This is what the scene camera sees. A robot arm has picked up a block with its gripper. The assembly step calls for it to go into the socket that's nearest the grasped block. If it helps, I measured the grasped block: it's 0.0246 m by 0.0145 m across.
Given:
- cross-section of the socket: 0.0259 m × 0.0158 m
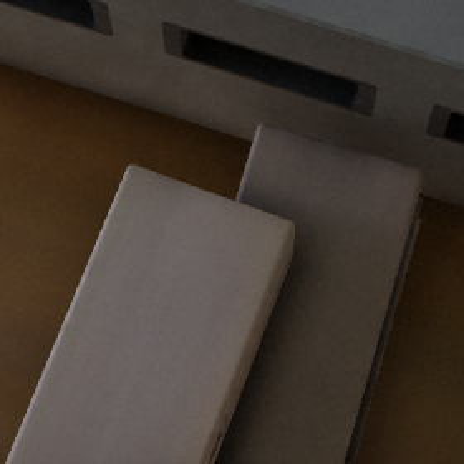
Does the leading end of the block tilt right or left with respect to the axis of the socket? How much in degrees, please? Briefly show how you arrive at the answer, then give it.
Leading end at [212, 208]
30 mm back along its center line: [134, 405]
If it were straight, that would be at [145, 414]
The difference has a component of 13.4 px left
At about 7.39 px/mm, that's 13.4 / 7.39 = 1.8 mm
Its back end leans asin(1.8 / 30) = 3° that way, so its leading end points right
Final answer: 3 degrees right

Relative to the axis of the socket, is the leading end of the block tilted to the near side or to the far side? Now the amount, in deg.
8 degrees to the far side

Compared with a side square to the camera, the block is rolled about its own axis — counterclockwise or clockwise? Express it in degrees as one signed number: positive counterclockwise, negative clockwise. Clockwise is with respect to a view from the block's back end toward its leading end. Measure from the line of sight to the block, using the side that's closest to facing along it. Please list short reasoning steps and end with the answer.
Across its leading end, its midline runs from [130, 178] to [295, 238]
Square to the camera, that would run from [130, 175] to [294, 241]
So it's rolled about 7° counterclockwise
Final answer: 7

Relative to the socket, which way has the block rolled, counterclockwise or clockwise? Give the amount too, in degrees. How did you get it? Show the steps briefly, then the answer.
Across its leading end, its midline runs from [130, 178] to [295, 238]
Matched to the socket, that would run from [130, 177] to [295, 239]
So it's rolled about 2° counterclockwise
Final answer: 2 degrees counterclockwise

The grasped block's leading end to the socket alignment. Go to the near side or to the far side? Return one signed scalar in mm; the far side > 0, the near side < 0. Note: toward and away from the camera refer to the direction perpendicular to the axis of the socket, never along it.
-1.1

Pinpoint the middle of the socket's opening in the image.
[268, 69]

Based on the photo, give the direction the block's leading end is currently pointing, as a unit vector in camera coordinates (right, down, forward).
[0.38, -0.85, 0.37]

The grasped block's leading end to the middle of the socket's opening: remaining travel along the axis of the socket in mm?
21.2 mm

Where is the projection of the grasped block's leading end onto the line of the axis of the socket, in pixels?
[223, 210]

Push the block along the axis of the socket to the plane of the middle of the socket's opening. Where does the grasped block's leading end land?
[257, 67]
